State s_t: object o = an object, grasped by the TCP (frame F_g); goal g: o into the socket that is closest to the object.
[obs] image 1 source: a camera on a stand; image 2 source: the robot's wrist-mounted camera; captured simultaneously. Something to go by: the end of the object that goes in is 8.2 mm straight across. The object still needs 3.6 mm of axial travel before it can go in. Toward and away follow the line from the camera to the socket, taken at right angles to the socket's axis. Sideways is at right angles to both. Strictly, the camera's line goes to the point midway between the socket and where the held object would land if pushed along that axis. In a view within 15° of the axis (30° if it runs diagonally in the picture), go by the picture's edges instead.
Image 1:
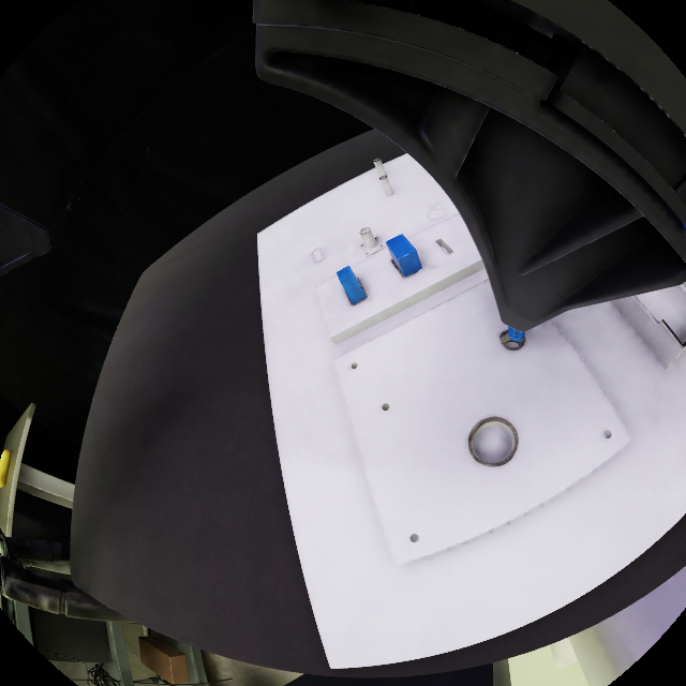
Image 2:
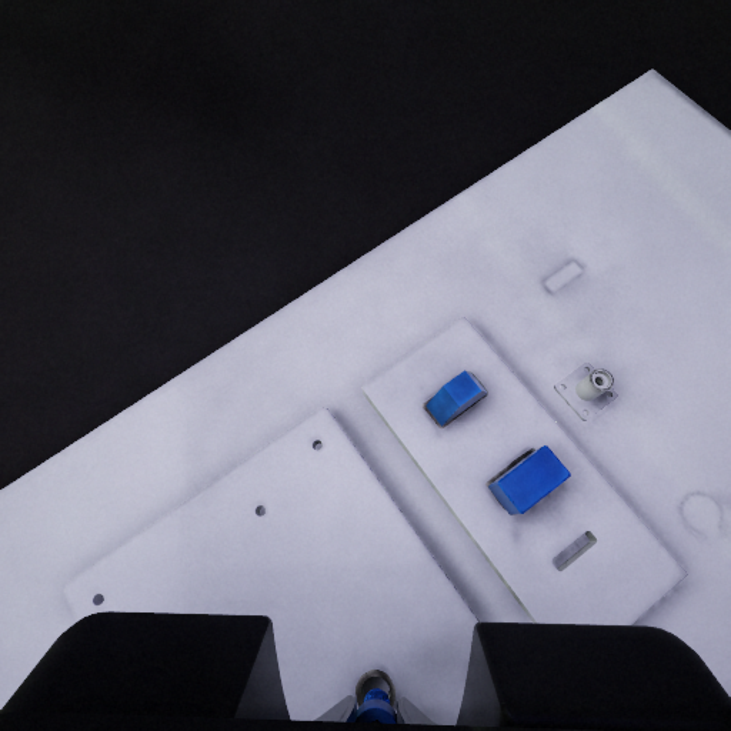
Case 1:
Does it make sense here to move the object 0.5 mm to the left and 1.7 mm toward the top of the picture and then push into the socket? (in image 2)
Yes. It's already straight, so go ahead.
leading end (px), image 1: (516, 334)
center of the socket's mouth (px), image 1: (512, 339)
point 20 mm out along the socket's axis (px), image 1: (514, 313)
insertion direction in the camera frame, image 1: [0.42, 0.52, 0.75]
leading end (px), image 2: (376, 703)
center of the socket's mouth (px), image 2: (375, 693)
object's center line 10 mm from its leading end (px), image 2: (376, 713)
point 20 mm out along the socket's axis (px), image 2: (373, 714)
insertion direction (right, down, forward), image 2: [0.05, 0.32, 0.95]
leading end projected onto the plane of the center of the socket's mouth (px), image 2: (377, 699)
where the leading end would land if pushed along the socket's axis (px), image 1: (516, 338)
